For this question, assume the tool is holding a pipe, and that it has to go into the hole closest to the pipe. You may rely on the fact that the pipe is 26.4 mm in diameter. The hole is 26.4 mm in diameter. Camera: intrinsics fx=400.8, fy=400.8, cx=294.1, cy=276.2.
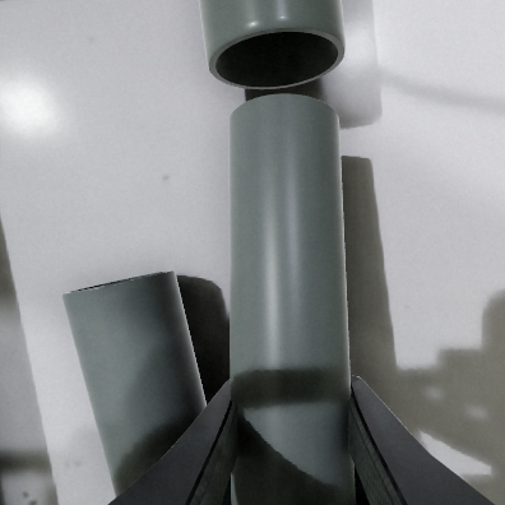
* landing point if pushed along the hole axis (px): (277, 65)
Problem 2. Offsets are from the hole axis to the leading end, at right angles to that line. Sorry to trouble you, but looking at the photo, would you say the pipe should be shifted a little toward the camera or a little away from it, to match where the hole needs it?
toward
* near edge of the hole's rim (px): (273, 32)
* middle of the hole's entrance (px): (277, 62)
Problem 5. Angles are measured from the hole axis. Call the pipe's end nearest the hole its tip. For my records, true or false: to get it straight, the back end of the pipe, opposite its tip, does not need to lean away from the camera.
False
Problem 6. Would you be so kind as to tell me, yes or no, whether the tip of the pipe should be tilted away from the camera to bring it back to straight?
No
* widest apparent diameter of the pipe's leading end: 111 px
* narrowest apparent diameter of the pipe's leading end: 56 px
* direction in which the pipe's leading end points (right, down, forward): [-0.03, -0.99, 0.13]
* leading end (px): (284, 124)
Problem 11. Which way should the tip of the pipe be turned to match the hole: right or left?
Left
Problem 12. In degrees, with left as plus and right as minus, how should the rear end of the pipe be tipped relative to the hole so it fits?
-5°
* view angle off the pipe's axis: 62 degrees
